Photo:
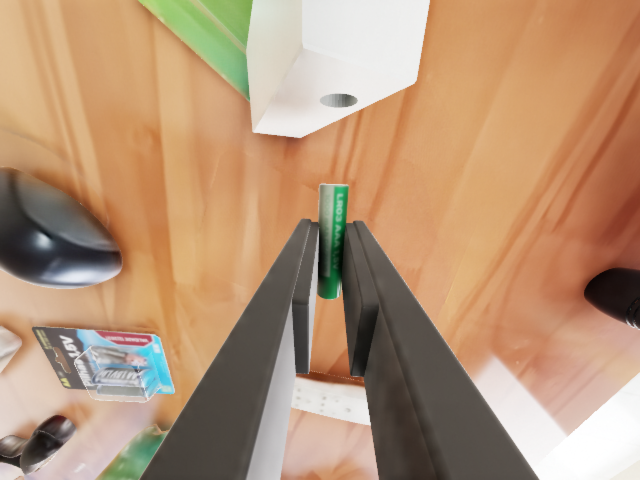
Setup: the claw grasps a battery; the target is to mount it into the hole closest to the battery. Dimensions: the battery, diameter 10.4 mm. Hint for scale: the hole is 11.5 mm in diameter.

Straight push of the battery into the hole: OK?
Yes. It's lined up and straight, so push it straight in.
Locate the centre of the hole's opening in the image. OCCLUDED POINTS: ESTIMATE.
(338, 101)
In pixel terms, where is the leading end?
(334, 184)
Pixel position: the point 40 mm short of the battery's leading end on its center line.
(329, 286)
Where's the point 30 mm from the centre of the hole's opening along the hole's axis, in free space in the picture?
(333, 201)
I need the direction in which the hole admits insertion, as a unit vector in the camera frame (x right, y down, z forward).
[0.03, -0.94, -0.33]
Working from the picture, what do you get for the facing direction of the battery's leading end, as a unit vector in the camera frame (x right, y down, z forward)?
[0.03, -0.95, -0.30]
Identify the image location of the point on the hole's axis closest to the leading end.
(334, 184)
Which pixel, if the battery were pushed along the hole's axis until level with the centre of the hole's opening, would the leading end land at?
(338, 100)
